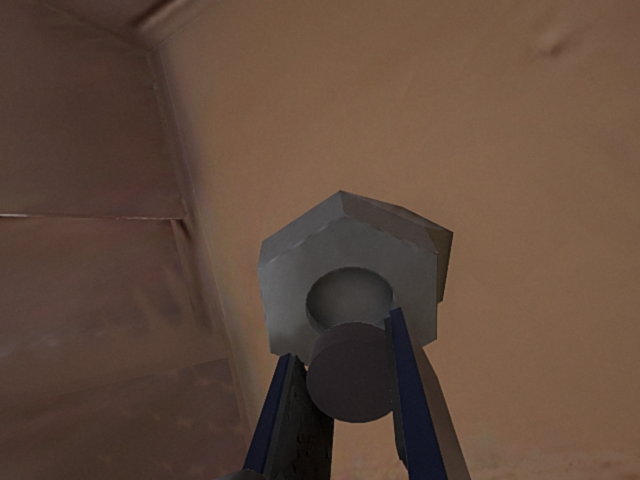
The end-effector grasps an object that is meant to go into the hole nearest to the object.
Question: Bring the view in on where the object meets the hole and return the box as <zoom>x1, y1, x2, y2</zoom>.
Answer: <zoom>220, 230, 460, 470</zoom>
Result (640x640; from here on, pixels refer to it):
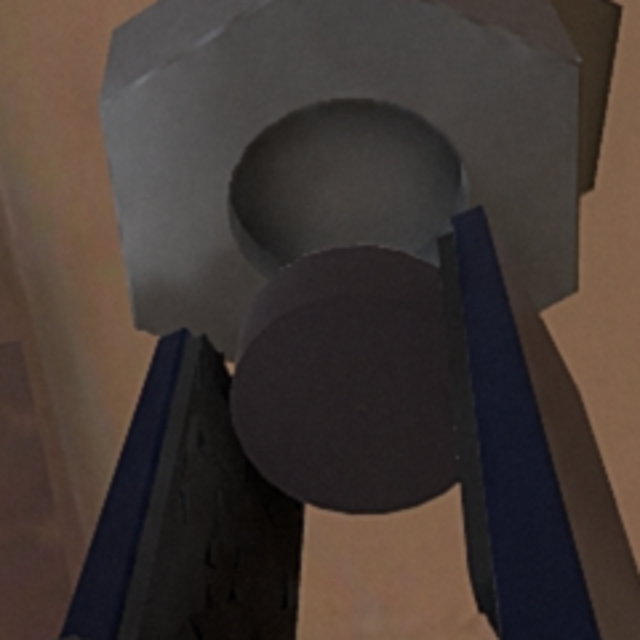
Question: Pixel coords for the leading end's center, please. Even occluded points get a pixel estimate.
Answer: x=362, y=350
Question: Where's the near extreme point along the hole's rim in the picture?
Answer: x=334, y=98
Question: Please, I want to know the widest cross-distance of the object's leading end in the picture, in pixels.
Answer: 249 px
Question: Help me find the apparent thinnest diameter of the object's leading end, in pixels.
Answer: 209 px
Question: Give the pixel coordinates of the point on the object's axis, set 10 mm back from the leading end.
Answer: x=361, y=405
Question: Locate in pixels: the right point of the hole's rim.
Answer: x=469, y=189
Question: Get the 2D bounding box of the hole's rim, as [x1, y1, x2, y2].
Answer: [226, 97, 469, 303]
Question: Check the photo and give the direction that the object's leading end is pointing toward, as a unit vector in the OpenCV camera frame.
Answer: [0.07, -0.35, 0.93]
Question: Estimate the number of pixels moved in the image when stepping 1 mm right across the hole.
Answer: 7.5
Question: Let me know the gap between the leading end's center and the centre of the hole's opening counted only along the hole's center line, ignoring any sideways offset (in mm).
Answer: 29.7 mm
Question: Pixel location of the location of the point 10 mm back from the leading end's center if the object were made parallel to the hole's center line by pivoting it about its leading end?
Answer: x=370, y=412
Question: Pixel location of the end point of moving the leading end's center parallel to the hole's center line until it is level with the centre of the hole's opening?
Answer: x=342, y=204
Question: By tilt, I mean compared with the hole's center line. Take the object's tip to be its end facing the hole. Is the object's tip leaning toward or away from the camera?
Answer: It's leaning away from the camera.
